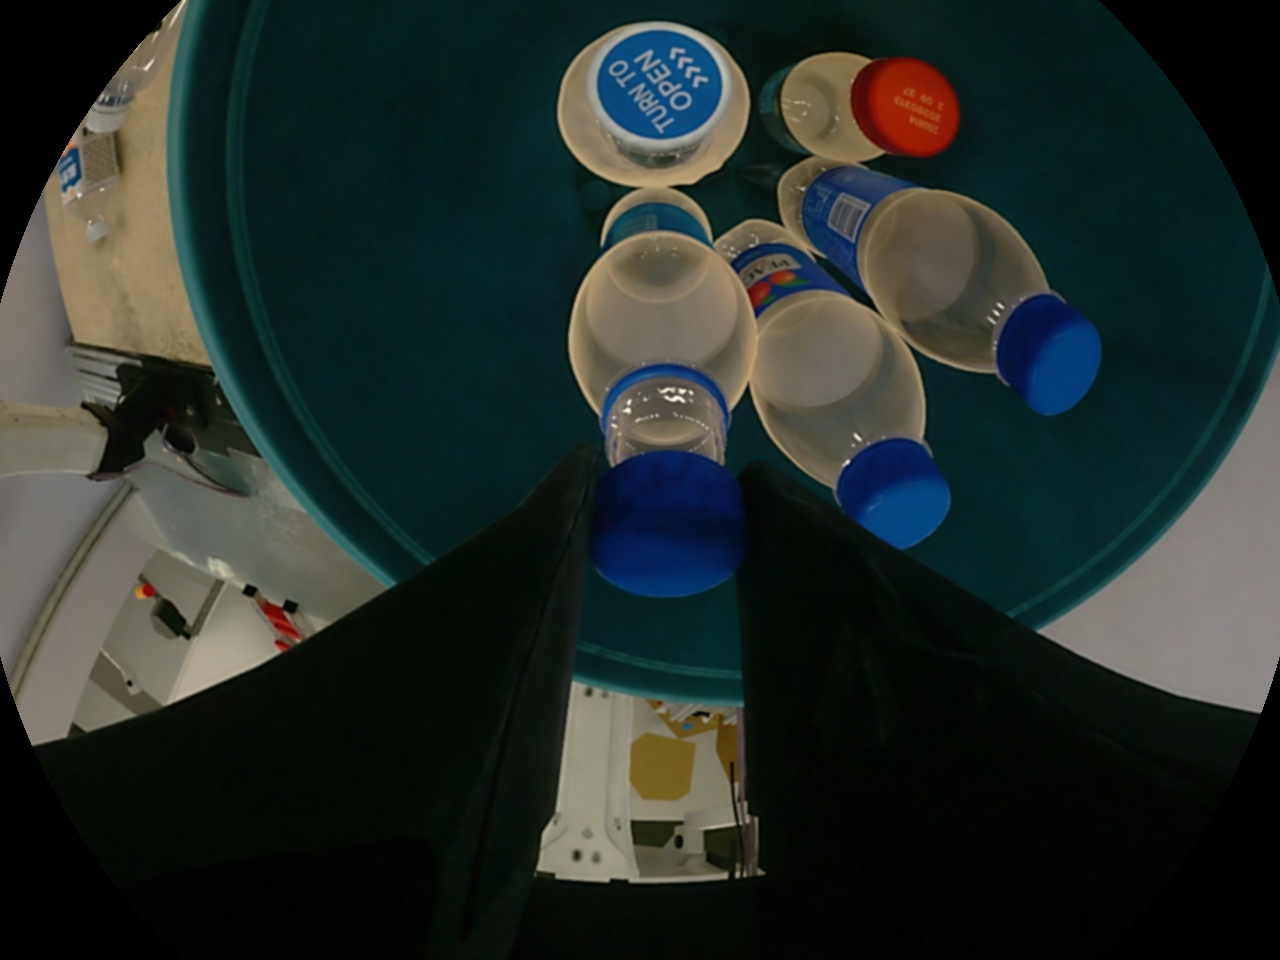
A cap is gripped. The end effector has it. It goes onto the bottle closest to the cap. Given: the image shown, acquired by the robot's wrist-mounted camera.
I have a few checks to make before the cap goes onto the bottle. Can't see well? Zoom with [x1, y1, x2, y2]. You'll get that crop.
[510, 390, 780, 660]
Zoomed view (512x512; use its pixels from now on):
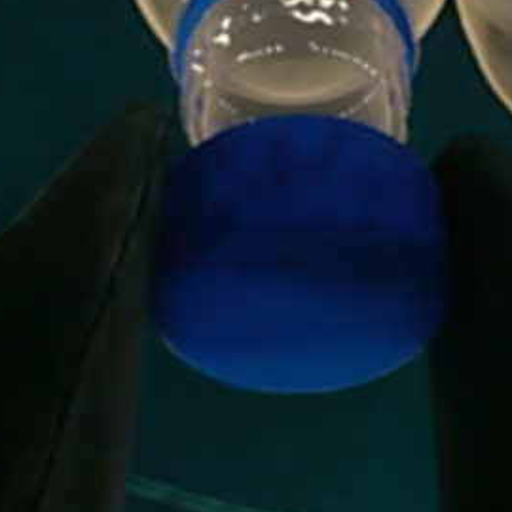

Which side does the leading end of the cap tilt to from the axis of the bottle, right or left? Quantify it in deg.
Left, 1 degree

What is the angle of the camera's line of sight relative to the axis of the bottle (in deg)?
41 degrees

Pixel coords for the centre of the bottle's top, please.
[297, 130]

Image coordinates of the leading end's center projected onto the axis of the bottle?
[299, 208]

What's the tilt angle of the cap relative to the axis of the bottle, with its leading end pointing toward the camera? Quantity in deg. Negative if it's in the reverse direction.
1

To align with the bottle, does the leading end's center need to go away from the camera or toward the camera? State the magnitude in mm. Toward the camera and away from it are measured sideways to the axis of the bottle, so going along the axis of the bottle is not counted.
Toward, 2.1 mm

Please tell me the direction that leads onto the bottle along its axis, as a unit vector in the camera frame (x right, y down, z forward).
[0.02, -0.68, 0.73]

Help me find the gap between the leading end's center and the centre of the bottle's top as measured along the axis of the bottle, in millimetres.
12.4 mm

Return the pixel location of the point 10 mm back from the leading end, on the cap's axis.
[300, 297]

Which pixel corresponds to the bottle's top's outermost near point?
[294, 41]

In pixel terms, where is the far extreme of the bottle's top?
[299, 207]

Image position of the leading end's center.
[297, 222]

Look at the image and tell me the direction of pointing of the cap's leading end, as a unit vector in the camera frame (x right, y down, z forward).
[0.00, -0.70, 0.72]

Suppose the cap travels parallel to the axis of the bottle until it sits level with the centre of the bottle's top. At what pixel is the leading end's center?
[295, 144]
